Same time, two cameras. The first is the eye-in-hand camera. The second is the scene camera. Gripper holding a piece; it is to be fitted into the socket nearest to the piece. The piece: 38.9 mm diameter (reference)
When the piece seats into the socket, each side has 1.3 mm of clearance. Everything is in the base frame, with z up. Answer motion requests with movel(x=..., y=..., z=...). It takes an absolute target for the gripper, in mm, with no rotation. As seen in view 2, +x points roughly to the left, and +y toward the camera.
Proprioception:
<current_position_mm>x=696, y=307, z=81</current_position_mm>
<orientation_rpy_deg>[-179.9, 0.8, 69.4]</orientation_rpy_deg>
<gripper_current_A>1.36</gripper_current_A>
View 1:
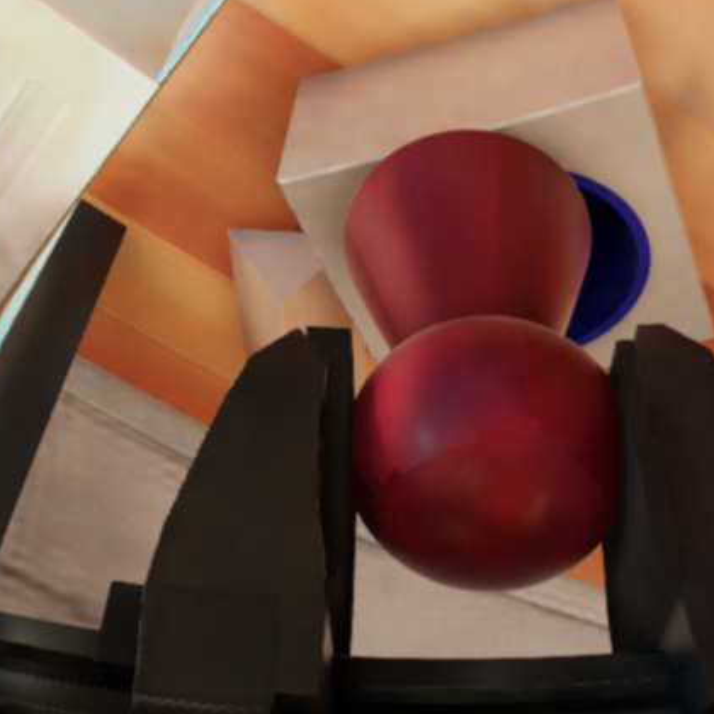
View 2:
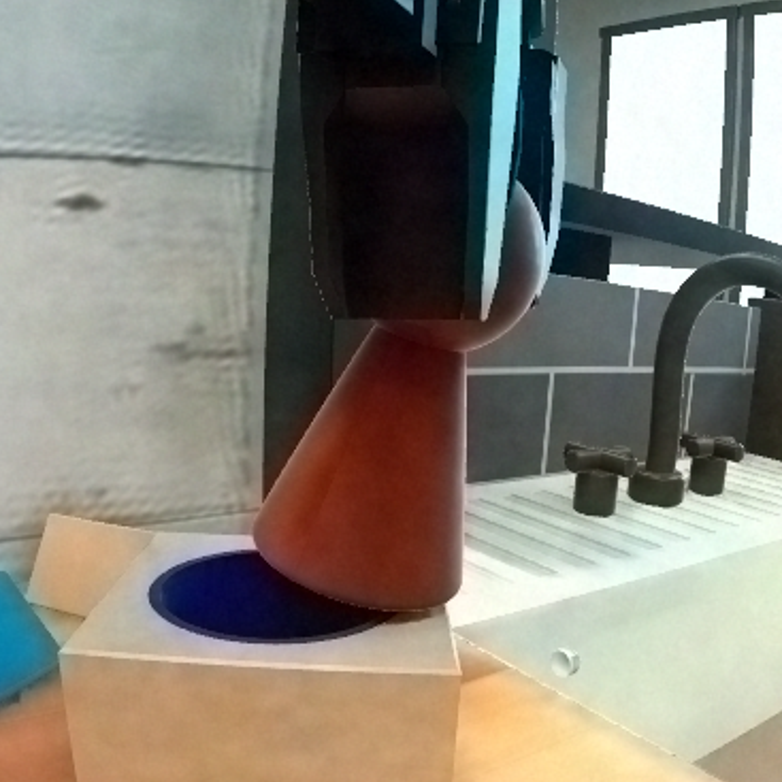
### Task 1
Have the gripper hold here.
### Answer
movel(x=696, y=307, z=81)
